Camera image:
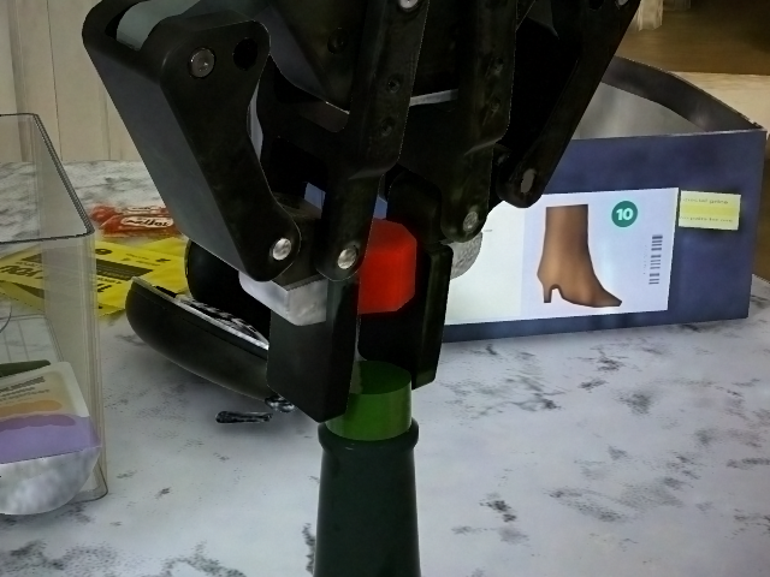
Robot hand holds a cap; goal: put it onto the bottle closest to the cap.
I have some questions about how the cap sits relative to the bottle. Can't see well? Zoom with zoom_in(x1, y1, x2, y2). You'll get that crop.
zoom_in(270, 250, 470, 450)
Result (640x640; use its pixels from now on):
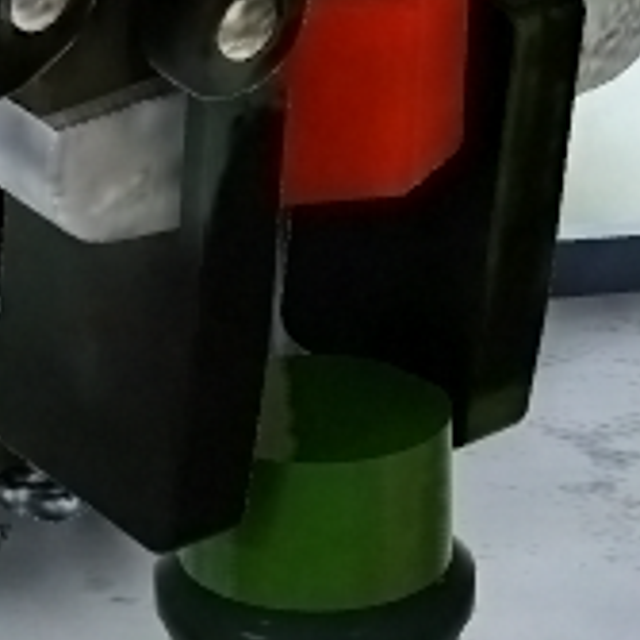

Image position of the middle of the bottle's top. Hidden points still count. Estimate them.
[316, 407]

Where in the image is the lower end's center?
[289, 134]

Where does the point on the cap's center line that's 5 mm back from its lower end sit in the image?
[293, 70]

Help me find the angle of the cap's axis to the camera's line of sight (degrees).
66°

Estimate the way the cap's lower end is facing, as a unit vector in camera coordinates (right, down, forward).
[-0.07, 0.91, 0.41]

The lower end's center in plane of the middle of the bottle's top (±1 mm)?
no

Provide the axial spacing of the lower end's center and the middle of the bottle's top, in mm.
21.0 mm

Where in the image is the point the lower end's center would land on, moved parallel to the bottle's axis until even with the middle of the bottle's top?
[290, 402]

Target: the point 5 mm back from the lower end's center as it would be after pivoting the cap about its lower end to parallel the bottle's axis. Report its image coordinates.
[289, 68]

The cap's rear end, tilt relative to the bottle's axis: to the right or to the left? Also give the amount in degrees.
right, 4°

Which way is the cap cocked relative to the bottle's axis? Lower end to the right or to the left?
left

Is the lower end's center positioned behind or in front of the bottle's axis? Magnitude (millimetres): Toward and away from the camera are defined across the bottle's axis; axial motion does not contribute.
behind, 0.8 mm

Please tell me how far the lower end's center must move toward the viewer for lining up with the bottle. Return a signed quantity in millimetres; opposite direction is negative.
+0.8

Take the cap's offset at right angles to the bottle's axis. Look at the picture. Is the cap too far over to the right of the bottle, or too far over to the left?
left

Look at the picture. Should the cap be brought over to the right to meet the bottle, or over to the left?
right

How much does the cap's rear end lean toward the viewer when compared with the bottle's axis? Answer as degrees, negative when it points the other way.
+5
